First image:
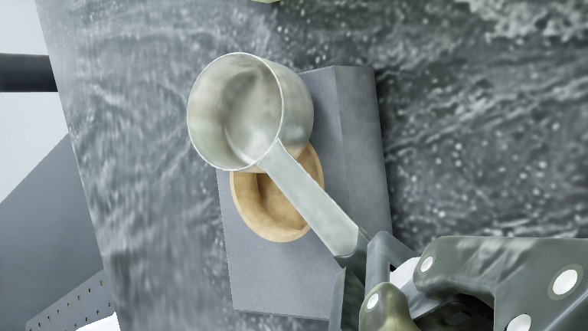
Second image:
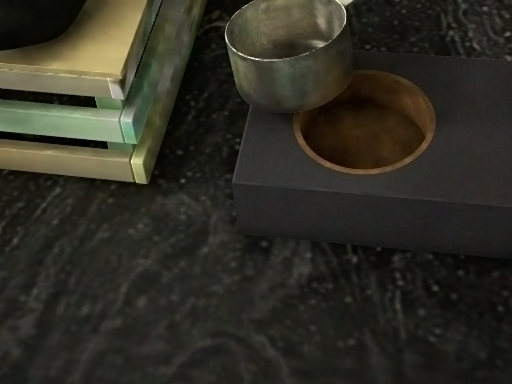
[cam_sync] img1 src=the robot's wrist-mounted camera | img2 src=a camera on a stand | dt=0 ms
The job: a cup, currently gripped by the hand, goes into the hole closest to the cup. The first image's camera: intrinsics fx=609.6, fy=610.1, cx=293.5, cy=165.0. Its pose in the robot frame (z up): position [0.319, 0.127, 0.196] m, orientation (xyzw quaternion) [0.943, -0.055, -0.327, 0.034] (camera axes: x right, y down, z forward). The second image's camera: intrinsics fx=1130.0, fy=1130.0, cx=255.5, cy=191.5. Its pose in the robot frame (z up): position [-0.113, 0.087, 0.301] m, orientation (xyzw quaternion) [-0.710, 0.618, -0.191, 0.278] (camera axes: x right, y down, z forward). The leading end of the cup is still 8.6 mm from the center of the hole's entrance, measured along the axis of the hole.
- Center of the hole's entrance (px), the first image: (274,181)
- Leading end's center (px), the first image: (269,118)
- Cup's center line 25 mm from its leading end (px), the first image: (230,111)
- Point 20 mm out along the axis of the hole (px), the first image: (240,188)
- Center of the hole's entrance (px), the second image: (363,119)
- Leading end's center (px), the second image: (296,80)
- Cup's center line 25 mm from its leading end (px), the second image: (284,21)
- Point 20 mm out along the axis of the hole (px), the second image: (364,79)
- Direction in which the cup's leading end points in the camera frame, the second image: [0.18, 0.74, 0.65]
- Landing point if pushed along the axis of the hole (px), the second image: (297,96)
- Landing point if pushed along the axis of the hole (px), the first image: (283,118)
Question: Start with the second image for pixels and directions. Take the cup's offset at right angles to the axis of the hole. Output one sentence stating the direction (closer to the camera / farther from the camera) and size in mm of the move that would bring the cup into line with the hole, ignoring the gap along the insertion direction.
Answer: Move it 12.5 mm closer to the camera.
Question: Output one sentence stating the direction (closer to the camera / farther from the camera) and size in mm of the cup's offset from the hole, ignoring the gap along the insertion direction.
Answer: The cup is 12.5 mm farther from the camera.
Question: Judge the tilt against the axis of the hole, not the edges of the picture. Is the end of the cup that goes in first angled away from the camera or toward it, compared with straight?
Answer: toward
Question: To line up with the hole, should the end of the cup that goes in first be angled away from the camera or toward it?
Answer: away
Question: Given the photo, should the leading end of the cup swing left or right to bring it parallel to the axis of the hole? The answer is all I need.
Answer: Left
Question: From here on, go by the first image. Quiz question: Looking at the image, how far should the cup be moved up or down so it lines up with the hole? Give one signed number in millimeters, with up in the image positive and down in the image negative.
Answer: -25.1 mm
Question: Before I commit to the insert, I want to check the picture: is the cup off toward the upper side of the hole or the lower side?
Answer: It's off toward the upper side in the picture.
